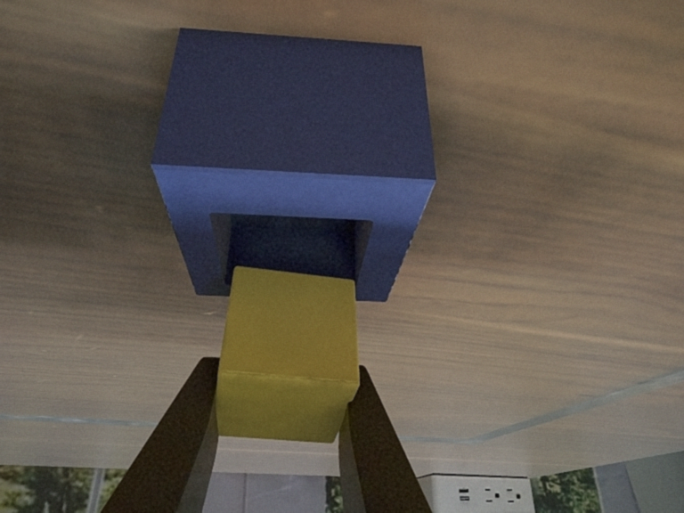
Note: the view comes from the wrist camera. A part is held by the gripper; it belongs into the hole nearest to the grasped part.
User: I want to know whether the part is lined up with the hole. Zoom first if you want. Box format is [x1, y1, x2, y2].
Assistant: [50, 133, 430, 513]
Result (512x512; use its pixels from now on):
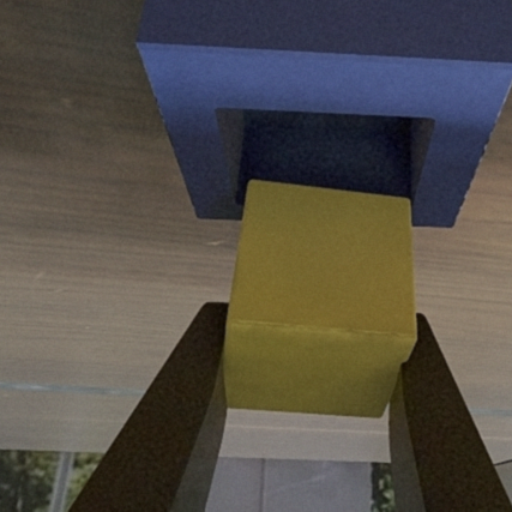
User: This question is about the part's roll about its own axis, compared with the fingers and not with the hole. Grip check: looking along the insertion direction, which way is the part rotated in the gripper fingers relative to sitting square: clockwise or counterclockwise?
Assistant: Clockwise
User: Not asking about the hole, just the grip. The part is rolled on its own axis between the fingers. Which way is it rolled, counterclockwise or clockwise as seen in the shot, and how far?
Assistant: Clockwise, 5°
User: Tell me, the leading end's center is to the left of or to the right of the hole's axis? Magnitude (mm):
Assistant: Left, 0.2 mm
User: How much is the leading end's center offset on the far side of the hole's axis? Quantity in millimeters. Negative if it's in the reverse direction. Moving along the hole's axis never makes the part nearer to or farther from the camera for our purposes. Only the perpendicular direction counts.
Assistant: 17.4
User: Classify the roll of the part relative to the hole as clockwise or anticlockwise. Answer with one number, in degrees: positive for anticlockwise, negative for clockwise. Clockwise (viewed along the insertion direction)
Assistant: -7
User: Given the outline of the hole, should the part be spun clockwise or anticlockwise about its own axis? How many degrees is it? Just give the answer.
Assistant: Anticlockwise, 7°
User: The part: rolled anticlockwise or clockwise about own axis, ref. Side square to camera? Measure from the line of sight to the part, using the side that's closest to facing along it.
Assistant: Clockwise
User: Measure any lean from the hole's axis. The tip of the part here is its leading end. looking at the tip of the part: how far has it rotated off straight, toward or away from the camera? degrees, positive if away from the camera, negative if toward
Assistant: +14°
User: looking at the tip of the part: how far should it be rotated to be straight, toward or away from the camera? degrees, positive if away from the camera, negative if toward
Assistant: -14°
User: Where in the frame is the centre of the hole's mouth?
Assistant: [325, 166]
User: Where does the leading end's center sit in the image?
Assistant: [320, 236]
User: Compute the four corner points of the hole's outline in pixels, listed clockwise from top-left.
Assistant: [213, 107], [436, 118], [411, 211], [236, 204]
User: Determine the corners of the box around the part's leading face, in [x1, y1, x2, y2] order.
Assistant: [240, 176, 411, 285]
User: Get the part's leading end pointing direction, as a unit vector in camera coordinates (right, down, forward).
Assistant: [-0.02, -0.73, 0.69]
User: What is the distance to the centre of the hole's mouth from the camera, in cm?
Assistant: 10.3 cm
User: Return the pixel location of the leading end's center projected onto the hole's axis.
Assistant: [324, 187]
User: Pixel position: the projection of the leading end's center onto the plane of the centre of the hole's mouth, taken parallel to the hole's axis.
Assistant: [321, 217]
